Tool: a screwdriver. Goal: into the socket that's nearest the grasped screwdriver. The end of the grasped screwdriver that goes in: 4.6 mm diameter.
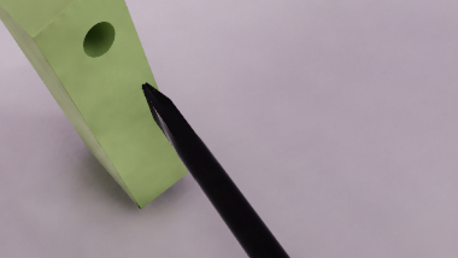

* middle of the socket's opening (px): (99, 40)
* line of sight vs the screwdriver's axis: 52°

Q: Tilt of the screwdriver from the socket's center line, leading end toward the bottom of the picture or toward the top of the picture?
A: up

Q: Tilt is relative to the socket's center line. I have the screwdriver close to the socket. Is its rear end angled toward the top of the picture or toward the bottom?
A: Bottom
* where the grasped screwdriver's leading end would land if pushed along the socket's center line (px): (108, 53)
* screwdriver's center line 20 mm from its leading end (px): (201, 164)

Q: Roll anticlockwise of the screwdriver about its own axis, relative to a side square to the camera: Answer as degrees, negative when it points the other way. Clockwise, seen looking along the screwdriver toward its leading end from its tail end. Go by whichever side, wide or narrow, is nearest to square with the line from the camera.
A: -22

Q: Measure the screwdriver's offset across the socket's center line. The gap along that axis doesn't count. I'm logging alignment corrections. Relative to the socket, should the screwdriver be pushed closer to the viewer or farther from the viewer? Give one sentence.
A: It should be pushed closer to the viewer.

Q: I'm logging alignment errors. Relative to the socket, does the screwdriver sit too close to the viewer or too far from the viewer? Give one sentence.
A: It sits too far from the viewer.
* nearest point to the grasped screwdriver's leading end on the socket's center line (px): (136, 72)
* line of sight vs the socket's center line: 43°
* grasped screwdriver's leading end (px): (144, 85)
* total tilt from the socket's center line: 9°
